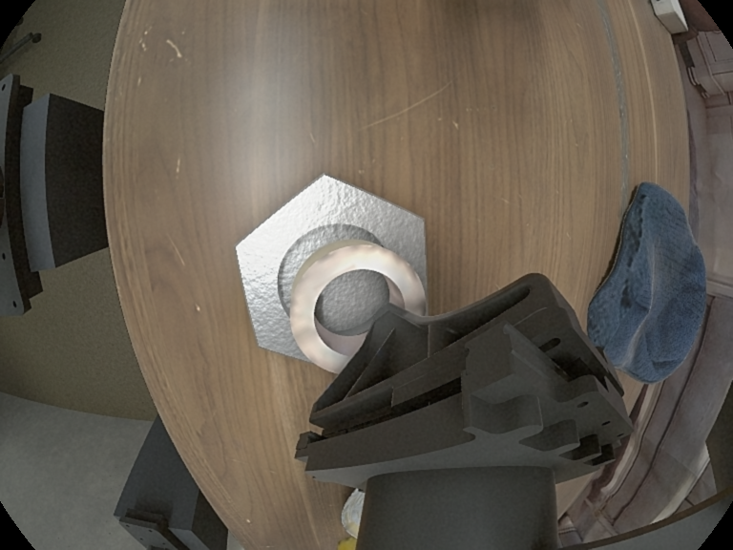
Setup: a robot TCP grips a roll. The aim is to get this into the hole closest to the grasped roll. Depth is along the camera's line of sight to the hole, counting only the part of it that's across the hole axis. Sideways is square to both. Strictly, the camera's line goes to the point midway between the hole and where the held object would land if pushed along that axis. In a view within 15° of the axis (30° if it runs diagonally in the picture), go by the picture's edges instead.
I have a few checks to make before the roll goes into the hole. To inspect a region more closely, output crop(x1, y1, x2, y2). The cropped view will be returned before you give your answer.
crop(230, 220, 450, 440)
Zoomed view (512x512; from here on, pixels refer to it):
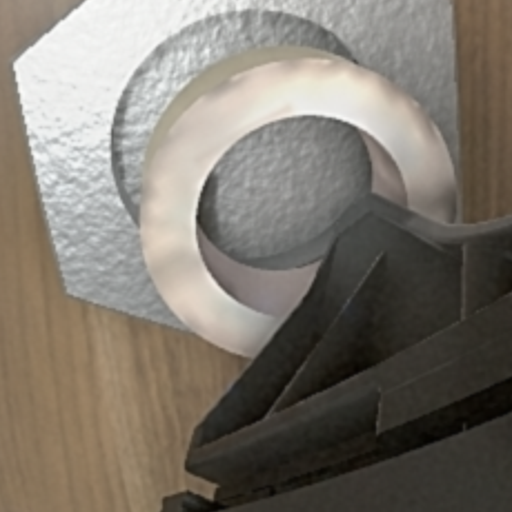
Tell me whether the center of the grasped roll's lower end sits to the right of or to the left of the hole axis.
Right
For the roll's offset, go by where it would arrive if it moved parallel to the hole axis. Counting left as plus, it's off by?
-3.5 mm
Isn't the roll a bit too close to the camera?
No
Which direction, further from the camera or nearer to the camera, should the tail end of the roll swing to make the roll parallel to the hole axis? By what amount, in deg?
3° further
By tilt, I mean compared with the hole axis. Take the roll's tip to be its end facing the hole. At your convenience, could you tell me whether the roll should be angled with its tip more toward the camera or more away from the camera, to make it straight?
Toward
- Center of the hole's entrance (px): (252, 151)
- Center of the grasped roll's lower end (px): (283, 185)
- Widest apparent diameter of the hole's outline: 280 px
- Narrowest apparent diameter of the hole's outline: 264 px
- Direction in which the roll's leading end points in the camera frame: [-0.22, -0.22, 0.95]
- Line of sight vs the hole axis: 19°
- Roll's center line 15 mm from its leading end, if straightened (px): (293, 208)
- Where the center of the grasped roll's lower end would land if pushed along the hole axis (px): (280, 179)
